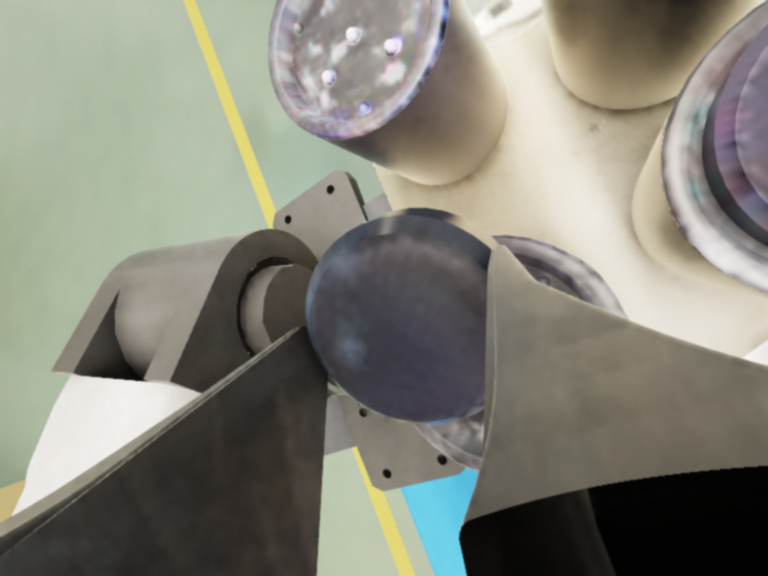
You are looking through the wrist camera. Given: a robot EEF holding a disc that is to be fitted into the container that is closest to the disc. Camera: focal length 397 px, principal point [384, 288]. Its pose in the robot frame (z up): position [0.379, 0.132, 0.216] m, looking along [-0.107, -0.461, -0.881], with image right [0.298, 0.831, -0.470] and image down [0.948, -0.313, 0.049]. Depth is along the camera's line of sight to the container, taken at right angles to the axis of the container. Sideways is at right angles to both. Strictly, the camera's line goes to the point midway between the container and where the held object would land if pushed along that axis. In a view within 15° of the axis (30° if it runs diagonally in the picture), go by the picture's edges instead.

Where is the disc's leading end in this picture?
[418, 308]
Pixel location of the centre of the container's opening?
[493, 358]
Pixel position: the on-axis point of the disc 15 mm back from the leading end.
[407, 329]
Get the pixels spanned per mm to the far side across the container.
3.3
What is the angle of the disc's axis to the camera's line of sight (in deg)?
24.0°
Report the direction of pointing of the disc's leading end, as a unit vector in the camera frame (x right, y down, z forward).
[0.27, -0.31, 0.91]
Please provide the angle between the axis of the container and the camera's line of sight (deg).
17.8°
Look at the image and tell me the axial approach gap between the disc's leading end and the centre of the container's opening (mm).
10 mm
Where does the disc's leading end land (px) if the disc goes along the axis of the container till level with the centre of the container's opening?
[431, 305]
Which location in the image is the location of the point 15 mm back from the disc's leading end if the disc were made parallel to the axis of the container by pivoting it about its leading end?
[396, 314]
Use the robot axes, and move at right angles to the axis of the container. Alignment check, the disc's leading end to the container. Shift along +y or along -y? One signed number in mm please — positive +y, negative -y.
13
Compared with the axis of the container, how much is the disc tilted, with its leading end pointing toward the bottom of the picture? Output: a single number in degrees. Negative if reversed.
-18.7
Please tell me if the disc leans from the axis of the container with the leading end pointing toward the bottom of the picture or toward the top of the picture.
Up
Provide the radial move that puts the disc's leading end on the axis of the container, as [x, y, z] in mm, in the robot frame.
[20.3, 13.4, 0.0]
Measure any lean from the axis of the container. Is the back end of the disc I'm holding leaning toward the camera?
Yes.
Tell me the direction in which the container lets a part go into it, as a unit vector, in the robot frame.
[0.00, 0.00, -1.00]
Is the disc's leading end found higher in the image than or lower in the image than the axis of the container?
Higher
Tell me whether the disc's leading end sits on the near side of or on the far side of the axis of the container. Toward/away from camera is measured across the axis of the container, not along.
Far side
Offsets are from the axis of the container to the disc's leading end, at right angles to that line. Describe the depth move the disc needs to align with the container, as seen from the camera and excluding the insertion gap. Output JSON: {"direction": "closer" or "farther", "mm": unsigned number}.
{"direction": "closer", "mm": 10}
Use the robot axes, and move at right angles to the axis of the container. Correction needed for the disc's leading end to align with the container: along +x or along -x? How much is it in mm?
+x, 20 mm
